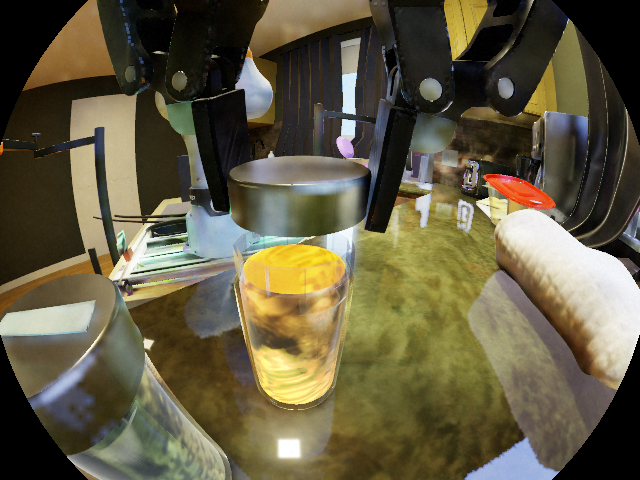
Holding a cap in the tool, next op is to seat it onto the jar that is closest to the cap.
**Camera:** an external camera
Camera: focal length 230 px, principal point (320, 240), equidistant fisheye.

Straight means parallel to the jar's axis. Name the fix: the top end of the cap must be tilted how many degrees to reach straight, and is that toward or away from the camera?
9 degrees away from the camera

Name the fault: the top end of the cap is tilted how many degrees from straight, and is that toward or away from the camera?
9 degrees toward the camera

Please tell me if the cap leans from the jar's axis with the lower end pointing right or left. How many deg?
1° right

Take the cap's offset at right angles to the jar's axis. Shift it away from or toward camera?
Toward

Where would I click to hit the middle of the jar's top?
(293, 240)

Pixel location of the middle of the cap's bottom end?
(298, 204)

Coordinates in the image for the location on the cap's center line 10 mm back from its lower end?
(298, 174)

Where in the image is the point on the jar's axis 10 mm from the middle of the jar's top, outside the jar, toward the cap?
(293, 210)

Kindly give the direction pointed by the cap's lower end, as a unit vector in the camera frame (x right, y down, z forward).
[-0.02, 0.87, 0.49]

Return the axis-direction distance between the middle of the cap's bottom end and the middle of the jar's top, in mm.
11

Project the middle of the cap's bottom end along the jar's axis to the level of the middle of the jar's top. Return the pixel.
(298, 235)

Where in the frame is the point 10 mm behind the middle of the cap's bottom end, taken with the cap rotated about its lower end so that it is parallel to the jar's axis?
(299, 173)

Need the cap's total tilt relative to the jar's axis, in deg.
9
